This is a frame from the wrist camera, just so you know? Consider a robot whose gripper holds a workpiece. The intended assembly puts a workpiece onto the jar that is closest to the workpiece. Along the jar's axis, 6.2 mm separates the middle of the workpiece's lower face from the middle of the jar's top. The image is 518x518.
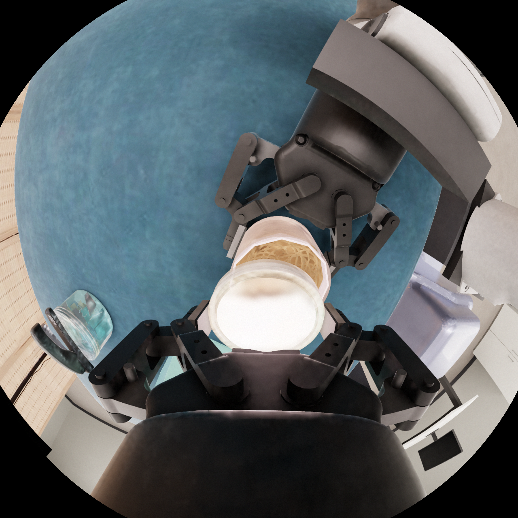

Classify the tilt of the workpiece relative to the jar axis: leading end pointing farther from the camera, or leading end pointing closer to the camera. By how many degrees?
0°

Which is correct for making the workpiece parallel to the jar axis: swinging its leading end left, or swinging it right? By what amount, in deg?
left, 2°

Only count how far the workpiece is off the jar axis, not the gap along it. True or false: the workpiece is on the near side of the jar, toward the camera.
False

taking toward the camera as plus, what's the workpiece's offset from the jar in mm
-16 mm
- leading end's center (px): (266, 309)
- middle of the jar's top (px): (278, 286)
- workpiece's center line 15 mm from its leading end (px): (266, 322)
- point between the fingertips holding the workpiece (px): (266, 311)
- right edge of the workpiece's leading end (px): (320, 304)
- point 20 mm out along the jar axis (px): (280, 302)
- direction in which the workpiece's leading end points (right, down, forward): [0.04, -0.40, 0.92]
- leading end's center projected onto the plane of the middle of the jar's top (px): (266, 304)
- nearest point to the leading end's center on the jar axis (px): (279, 291)
